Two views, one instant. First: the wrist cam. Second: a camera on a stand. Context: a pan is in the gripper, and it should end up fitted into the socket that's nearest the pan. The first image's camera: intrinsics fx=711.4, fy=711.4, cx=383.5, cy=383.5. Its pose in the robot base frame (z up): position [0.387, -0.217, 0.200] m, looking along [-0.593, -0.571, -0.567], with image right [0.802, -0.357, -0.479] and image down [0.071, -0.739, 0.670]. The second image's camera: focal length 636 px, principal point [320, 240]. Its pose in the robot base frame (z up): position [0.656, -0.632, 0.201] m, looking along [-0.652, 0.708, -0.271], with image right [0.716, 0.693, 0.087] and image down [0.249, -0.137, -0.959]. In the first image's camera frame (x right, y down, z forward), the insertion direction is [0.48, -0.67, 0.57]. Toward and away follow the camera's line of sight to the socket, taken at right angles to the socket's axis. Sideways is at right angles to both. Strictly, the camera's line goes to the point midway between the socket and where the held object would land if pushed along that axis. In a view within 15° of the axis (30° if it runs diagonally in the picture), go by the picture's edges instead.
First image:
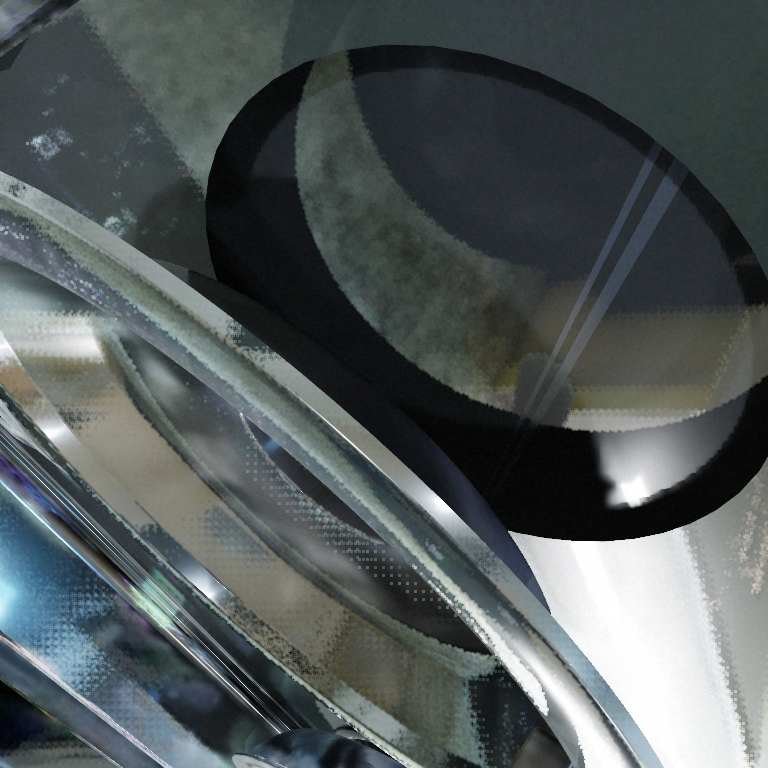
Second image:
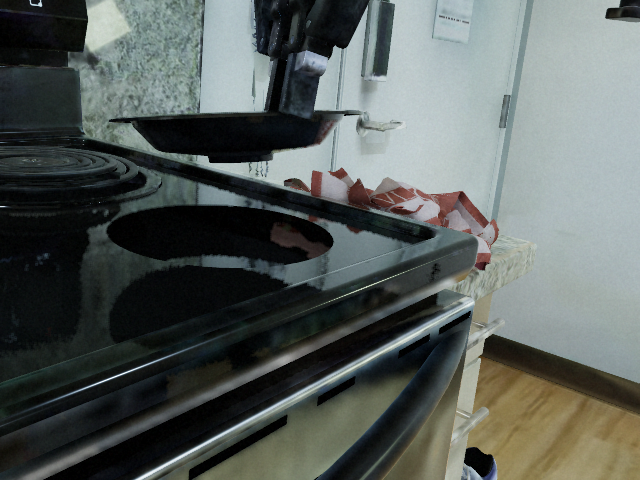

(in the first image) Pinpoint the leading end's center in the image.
[335, 453]

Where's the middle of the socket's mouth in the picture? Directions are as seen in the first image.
[451, 349]

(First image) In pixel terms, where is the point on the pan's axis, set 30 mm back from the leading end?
[248, 552]

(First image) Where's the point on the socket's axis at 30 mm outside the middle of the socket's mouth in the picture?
[403, 422]

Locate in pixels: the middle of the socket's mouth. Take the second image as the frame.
[223, 232]

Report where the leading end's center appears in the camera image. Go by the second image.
[241, 161]

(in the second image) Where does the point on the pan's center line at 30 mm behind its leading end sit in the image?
[239, 121]

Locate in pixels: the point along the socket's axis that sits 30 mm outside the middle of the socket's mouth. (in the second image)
[224, 194]

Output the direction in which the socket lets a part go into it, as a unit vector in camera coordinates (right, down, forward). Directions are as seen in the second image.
[-0.09, 0.96, 0.27]

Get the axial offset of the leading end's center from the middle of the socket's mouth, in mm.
54.6 mm

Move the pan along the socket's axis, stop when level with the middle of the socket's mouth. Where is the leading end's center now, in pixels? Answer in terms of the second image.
[237, 229]

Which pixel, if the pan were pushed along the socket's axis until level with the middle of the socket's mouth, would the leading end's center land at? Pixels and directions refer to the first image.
[437, 310]

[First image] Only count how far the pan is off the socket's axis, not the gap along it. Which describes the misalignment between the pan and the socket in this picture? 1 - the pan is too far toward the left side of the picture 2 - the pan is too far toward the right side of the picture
1

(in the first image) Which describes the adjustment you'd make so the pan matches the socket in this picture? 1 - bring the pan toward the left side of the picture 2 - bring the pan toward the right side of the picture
2

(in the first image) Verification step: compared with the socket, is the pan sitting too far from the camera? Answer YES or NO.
NO

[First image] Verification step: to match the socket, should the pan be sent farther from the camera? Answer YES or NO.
YES

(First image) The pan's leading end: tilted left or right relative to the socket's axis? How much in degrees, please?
Right, 6°

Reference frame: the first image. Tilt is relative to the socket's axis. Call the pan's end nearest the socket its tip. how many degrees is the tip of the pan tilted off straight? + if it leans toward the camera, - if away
+7°

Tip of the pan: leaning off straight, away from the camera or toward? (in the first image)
Toward
